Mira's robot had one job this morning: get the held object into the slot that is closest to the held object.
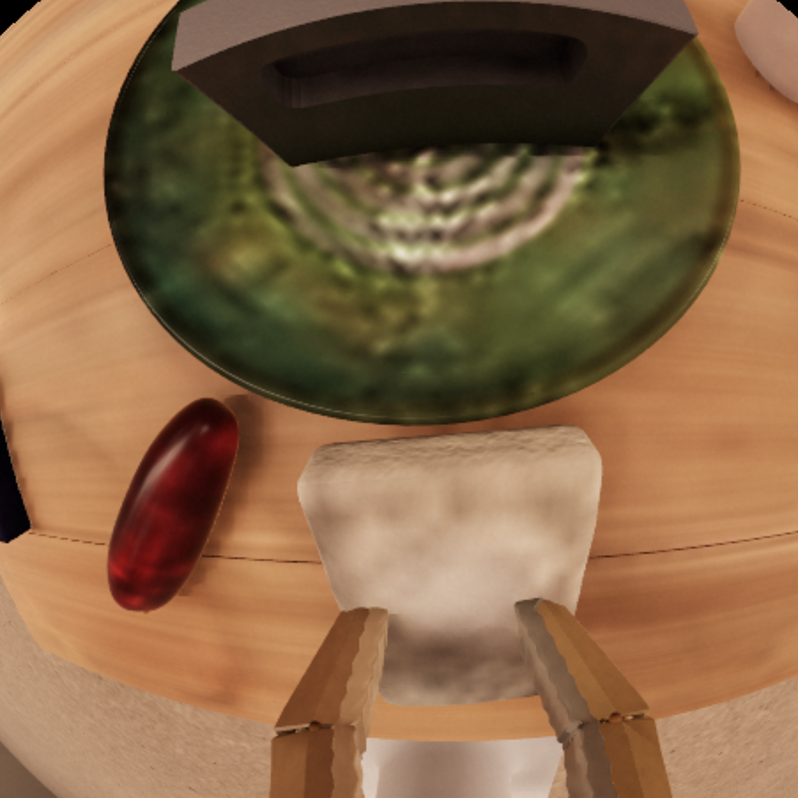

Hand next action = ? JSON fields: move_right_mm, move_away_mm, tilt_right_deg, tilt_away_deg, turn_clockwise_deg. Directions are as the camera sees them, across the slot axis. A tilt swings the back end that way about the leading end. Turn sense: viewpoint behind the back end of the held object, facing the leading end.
{"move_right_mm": 2.9, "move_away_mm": -2.2, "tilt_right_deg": -1, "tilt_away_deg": -11, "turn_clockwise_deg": -1}

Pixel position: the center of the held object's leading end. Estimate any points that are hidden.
[448, 445]

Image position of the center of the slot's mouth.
[424, 62]

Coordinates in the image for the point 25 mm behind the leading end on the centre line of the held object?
[454, 530]

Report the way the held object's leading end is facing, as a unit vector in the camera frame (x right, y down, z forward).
[-0.12, -0.86, -0.50]

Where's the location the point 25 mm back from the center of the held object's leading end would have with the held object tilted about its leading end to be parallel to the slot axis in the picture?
[453, 541]

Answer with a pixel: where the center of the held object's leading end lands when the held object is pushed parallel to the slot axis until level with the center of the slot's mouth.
[412, 68]
